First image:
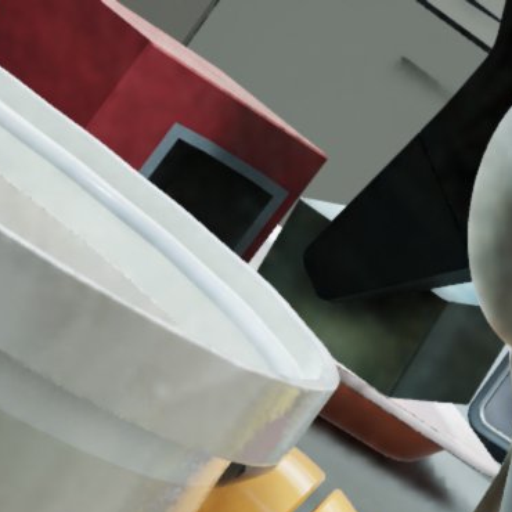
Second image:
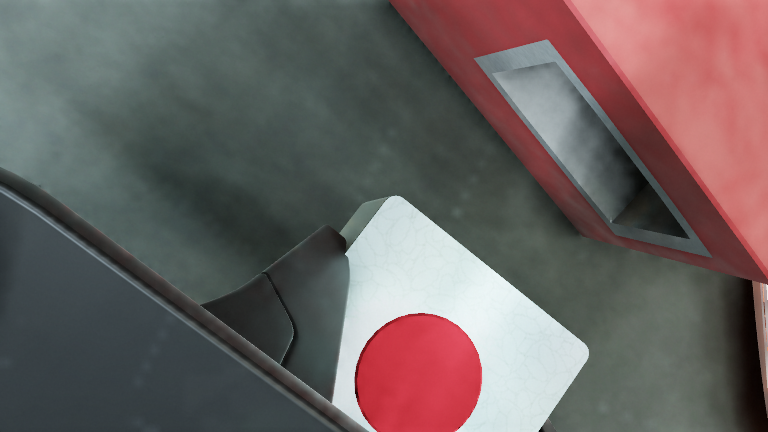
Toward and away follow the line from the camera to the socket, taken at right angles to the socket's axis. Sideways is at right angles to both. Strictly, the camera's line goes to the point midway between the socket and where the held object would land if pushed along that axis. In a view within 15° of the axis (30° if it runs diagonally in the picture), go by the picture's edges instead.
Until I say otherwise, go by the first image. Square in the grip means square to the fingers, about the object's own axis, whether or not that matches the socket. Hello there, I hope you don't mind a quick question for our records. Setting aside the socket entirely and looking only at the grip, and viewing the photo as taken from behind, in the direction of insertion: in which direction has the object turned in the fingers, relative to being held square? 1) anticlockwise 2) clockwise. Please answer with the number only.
1
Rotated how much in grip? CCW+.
+9°
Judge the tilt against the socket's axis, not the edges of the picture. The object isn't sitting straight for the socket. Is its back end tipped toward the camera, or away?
Away
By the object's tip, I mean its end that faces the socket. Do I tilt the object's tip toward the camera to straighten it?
No.
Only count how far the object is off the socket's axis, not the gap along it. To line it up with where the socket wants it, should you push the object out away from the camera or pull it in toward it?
Push out
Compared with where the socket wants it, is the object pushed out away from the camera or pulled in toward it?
Pulled in
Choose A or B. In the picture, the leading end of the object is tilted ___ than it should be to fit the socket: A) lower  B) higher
A
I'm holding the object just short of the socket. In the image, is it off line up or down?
up
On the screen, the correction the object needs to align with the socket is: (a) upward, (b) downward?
(b) downward
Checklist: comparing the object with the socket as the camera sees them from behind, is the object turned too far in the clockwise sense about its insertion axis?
No
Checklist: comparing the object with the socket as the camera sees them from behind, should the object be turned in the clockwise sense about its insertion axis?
Yes
